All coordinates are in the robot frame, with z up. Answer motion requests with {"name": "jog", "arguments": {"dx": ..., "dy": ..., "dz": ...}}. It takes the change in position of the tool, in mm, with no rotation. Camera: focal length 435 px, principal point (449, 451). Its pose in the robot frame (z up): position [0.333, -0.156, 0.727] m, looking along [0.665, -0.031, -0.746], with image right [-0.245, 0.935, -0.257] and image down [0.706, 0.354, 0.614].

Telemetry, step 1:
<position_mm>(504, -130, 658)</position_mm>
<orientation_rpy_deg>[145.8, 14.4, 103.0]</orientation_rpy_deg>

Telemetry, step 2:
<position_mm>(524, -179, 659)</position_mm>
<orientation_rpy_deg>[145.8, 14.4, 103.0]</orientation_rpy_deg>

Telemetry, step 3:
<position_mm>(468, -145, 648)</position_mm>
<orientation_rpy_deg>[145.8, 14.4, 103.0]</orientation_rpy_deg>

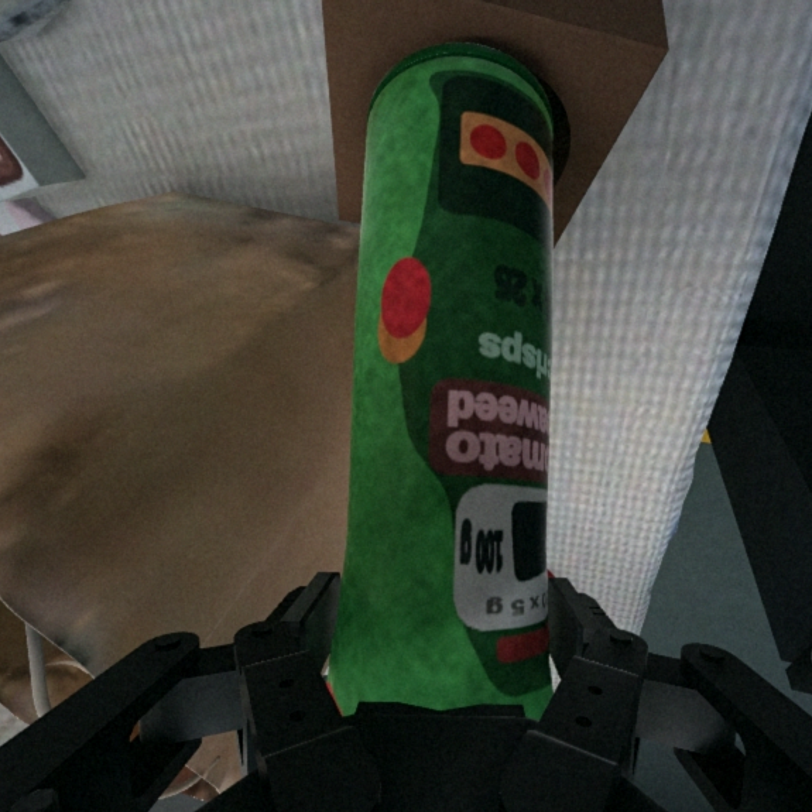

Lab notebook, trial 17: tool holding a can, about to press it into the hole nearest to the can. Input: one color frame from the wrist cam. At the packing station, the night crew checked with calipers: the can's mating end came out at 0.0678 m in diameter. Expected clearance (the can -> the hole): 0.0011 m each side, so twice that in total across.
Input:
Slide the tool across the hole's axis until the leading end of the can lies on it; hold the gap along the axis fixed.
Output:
{"name": "jog", "arguments": {"dx": 8, "dy": 9, "dz": -9}}
